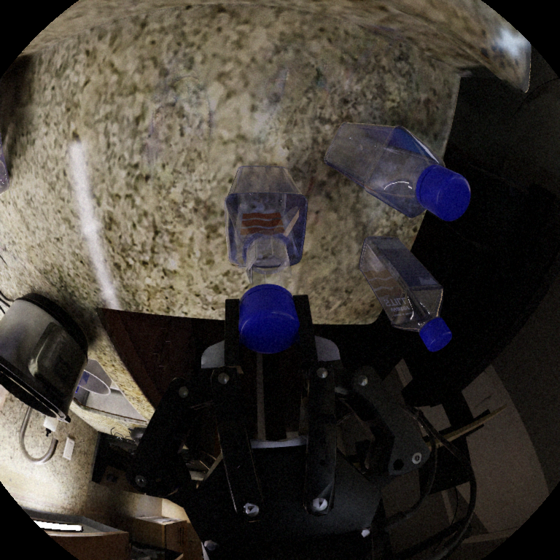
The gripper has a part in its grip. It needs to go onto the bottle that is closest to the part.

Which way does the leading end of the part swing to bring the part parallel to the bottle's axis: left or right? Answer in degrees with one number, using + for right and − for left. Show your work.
Leading end at (267, 307)
20 mm back along its center line: (269, 332)
If it were straight, that would be at (269, 335)
The difference has a component of 0.5 px right
At about 2.02 px/mm, that's 0.5 / 2.02 = 0.2 mm
Its tail end leans asin(0.2 / 20) = 1° that way, so its leading end points left
Answer: 1
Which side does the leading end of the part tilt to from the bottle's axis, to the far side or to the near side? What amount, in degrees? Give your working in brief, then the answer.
If it were straight, the part would be seen about 44° from end-on
It's seen about 39° from end-on
Its tail end leans 44 - 39 = 5° to the near side, so its leading end points to the far side
Answer: Far side, 5°
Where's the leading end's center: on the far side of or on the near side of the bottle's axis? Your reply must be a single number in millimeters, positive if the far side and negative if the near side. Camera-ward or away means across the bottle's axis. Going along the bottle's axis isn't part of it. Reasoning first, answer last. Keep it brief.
Leading end at (267, 307), bottle at (269, 273)
Gap along the axis ≈ 10.4 mm
Pushed straight on, it lands at (266, 295)
Its miss has a component of 21.8 px to the far side
Scale that way ≈ 1.37 px/mm
Offset = 21.8 / 1.37 = 15.9 mm
Answer: 15.9
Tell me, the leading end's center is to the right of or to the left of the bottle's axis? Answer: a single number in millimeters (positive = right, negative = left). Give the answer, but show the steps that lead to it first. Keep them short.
Leading end at (267, 307), bottle at (269, 273)
Gap along the axis ≈ 10.4 mm
Pushed straight on, it lands at (266, 295)
Its miss has a component of 4.8 px left
Scale that way ≈ 1.75 px/mm
Offset = 4.8 / 1.75 = 2.7 mm
Answer: -2.7
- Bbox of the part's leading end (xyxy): [238, 283, 294, 327]
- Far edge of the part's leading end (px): (269, 327)
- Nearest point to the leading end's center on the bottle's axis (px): (270, 284)
